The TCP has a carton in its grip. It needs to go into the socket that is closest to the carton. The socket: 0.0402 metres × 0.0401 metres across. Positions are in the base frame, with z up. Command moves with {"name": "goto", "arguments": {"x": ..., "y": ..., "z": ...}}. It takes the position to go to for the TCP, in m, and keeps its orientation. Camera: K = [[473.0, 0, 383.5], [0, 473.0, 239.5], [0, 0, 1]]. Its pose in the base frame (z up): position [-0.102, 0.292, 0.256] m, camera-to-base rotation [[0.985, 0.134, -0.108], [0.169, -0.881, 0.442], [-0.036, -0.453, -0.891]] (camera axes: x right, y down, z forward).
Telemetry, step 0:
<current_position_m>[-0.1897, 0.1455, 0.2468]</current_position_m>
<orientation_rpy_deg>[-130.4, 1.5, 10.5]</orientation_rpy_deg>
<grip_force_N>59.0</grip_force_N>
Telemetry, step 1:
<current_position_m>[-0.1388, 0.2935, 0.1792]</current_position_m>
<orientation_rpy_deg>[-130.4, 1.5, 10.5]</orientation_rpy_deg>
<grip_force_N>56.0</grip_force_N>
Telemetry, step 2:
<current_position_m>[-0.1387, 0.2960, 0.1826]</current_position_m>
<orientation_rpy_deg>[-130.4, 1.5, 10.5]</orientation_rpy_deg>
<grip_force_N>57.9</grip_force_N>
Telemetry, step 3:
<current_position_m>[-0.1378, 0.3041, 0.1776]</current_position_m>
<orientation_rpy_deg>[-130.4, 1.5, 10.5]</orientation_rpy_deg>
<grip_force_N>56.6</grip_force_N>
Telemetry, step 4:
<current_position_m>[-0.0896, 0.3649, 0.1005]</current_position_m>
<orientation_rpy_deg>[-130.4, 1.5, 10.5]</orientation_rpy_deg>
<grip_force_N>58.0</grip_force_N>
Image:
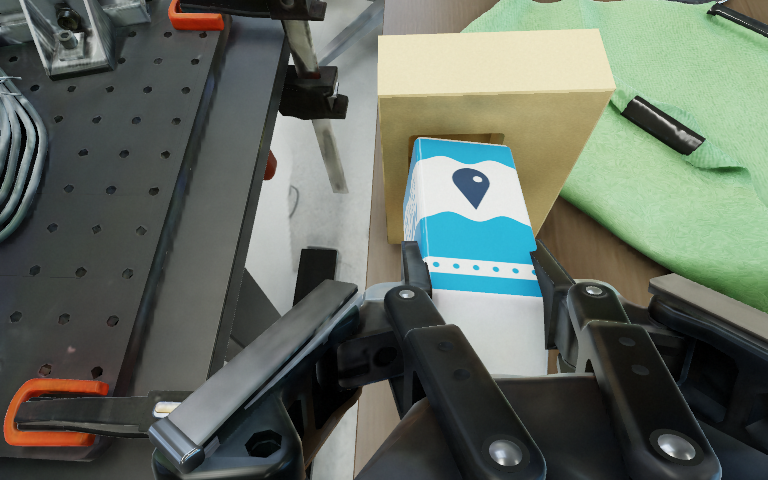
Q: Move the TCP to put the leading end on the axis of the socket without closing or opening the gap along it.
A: {"name": "goto", "arguments": {"x": -0.0886, "y": 0.3651, "z": 0.0960}}
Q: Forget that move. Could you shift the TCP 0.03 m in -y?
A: {"name": "goto", "arguments": {"x": -0.0896, "y": 0.3349, "z": 0.1005}}
